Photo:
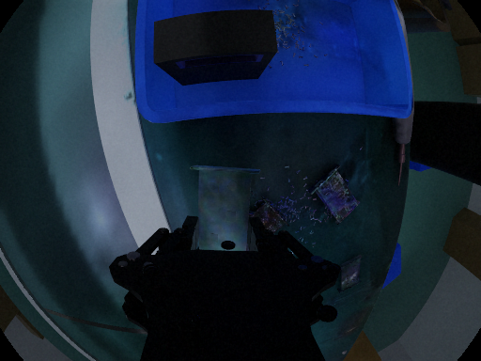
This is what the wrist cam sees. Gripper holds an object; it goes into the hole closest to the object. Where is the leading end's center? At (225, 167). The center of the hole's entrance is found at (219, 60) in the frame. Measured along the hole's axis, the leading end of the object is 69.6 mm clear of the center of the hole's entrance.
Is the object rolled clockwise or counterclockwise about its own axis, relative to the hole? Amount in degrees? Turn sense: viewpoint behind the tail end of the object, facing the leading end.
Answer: 12 degrees counterclockwise
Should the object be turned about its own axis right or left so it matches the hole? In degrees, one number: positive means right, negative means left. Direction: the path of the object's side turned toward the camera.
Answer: 12
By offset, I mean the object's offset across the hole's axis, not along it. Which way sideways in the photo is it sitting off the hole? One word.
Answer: left
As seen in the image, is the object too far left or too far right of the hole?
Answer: Too far left
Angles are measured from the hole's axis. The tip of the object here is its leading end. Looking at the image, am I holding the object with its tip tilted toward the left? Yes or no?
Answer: No
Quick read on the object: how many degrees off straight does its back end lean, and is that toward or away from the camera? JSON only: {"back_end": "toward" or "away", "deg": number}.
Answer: {"back_end": "toward", "deg": 7}
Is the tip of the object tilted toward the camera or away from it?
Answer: away
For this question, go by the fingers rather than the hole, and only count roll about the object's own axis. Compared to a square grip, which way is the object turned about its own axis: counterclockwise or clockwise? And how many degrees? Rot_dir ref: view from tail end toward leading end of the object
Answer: 14 degrees counterclockwise
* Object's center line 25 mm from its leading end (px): (223, 205)
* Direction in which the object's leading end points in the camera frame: [0.05, -0.99, -0.16]
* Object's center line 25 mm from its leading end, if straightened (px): (228, 203)
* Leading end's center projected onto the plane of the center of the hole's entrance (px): (216, 60)
